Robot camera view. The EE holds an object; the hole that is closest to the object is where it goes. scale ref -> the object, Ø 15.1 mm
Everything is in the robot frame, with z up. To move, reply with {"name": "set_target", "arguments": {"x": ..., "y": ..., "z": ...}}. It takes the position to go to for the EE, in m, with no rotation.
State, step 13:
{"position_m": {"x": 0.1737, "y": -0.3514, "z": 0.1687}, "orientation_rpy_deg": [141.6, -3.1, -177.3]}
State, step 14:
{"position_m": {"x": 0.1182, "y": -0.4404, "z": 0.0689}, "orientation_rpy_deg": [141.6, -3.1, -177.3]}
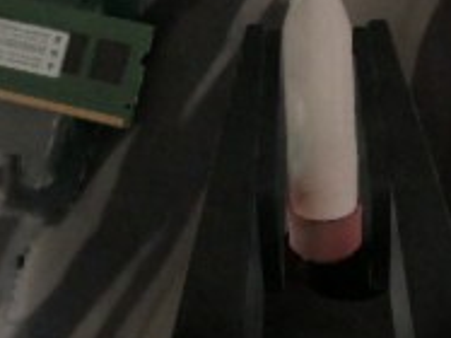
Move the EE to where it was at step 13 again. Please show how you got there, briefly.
Now at {"x": 0.1182, "y": -0.4404, "z": 0.0689}
Move by {"x": 0.0555, "y": 0.0890, "z": 0.0998}
x: 0.1182 + 0.0555 = 0.1737
y: -0.4404 + 0.0890 = -0.3514
z: 0.0689 + 0.0998 = 0.1687
Answer: {"name": "set_target", "arguments": {"x": 0.1737, "y": -0.3514, "z": 0.1687}}

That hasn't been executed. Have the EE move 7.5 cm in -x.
{"name": "set_target", "arguments": {"x": 0.0432, "y": -0.4404, "z": 0.0689}}
